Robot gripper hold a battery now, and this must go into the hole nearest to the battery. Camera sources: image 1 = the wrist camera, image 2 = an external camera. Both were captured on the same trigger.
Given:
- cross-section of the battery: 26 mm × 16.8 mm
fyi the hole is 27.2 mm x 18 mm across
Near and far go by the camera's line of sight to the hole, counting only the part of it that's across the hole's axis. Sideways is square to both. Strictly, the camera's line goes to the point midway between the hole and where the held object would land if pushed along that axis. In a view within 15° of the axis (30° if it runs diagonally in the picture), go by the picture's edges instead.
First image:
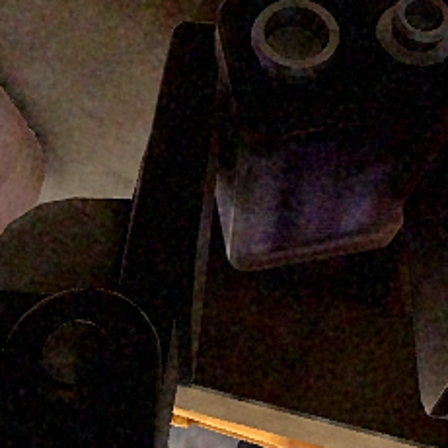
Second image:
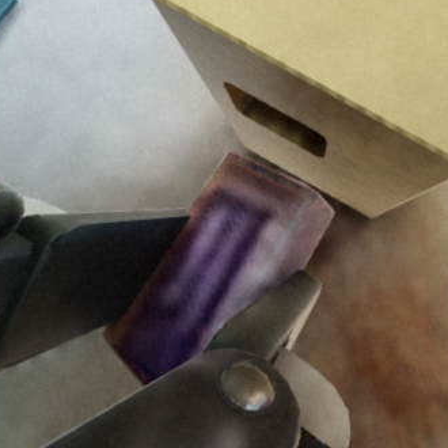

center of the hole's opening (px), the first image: x=344, y=247
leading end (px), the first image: x=301, y=210
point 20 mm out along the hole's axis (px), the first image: x=367, y=201
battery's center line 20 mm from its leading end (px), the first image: x=319, y=154
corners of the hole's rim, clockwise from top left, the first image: x=277, y=183, x=429, y=218, x=417, y=318, x=255, y=278
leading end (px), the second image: x=283, y=181
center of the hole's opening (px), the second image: x=277, y=123
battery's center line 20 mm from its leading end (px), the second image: x=235, y=257
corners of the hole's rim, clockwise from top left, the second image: x=219, y=77, x=327, y=137, x=323, y=160, x=237, y=111
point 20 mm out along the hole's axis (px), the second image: x=231, y=193
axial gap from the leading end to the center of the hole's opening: 11.6 mm
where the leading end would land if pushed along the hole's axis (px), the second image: x=308, y=140
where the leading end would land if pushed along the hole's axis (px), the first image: x=294, y=236
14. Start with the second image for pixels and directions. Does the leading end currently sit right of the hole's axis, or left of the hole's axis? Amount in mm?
8.5 mm right
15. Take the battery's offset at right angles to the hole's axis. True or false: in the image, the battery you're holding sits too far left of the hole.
False
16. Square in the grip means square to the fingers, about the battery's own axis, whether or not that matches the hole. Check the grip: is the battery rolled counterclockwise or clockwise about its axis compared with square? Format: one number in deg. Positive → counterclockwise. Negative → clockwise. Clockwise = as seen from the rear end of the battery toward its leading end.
16.3
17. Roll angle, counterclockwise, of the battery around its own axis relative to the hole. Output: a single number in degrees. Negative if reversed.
24.5
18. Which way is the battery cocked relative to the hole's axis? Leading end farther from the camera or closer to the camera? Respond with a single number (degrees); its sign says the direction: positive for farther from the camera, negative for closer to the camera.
0.6
